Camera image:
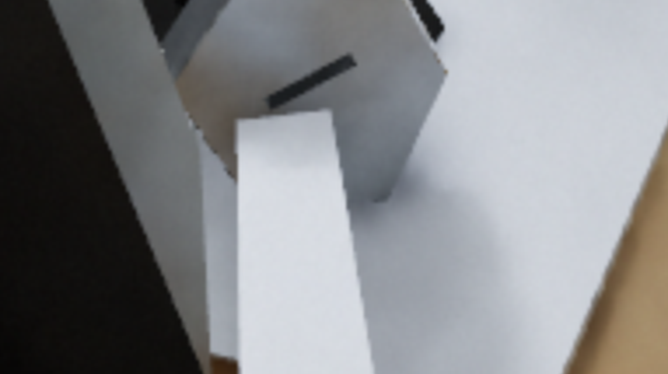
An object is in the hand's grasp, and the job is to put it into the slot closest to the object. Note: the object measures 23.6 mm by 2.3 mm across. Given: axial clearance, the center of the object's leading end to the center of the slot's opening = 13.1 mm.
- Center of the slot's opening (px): [310, 82]
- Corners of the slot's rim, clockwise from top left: [263, 99], [349, 52], [357, 64], [270, 110]
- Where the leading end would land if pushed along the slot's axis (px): [275, 89]

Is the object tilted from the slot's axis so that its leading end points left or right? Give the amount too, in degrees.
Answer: Right, 5°

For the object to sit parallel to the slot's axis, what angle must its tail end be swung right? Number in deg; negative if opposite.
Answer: 5

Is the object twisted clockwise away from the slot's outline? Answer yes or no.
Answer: Yes

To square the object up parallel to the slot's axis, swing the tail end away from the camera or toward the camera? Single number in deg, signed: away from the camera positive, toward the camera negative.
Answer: 11

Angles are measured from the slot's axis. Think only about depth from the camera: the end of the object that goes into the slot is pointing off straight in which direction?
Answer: Away from the camera
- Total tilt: 12°
